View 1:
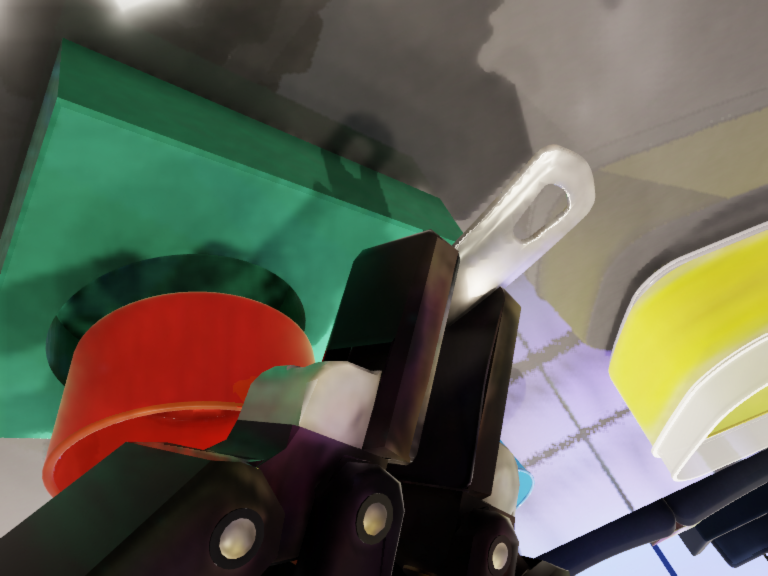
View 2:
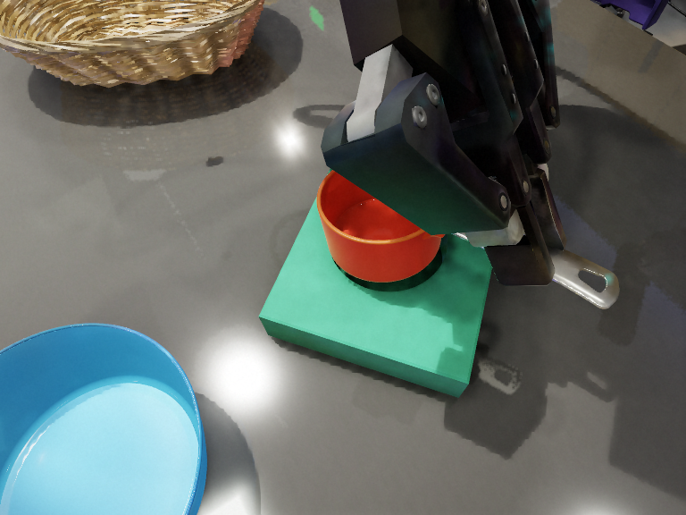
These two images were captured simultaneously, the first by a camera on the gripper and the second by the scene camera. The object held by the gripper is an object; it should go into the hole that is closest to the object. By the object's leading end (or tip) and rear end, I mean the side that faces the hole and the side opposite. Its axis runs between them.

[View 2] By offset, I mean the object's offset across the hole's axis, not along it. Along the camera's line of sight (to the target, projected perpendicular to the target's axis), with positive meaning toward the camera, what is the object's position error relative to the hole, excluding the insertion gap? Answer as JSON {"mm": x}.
{"mm": 3}
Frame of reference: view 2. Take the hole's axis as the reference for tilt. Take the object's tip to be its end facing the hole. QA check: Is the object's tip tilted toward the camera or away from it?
The tip is tilted 7.7° toward the camera.
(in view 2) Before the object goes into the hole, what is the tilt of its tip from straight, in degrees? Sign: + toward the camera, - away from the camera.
+7.7°
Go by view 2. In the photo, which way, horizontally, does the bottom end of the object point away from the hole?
Right
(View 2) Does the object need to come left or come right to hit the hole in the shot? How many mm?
Right, 2 mm
